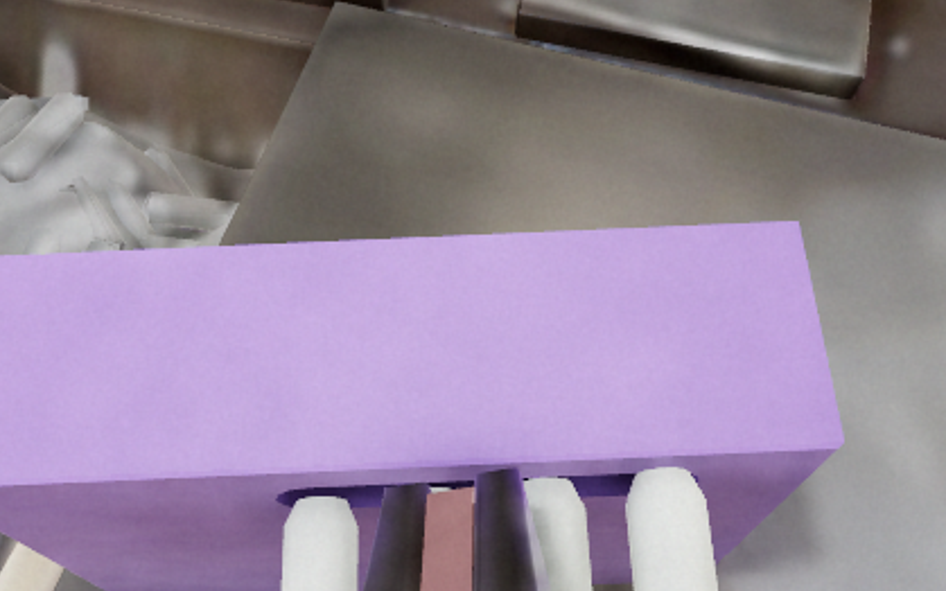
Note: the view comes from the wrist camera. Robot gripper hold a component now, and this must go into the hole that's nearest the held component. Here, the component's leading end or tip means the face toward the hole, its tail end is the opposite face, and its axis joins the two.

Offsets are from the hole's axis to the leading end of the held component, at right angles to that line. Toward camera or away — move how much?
4 mm away from the camera.
